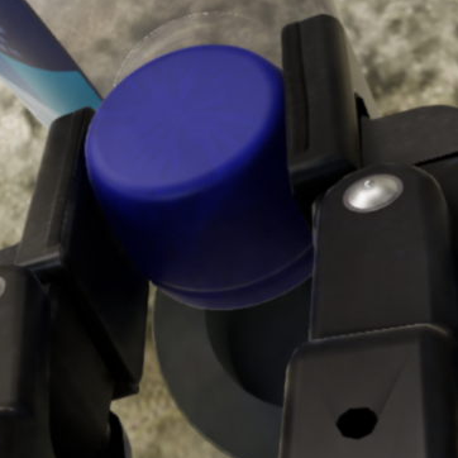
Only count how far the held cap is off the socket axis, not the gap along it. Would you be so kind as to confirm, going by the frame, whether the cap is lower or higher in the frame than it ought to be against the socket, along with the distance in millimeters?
Higher, 1.5 mm
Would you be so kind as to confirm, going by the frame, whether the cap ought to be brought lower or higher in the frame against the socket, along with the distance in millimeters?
Lower, 1.5 mm
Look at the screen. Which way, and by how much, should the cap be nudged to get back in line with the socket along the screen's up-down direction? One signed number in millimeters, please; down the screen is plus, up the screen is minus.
+1.5 mm
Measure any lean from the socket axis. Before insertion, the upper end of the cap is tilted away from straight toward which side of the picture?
Left
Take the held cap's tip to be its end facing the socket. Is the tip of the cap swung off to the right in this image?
Yes.
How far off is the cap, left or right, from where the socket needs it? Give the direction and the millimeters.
0.9 mm left
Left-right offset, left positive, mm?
0.9 mm
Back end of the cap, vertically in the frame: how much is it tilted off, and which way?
16°, up
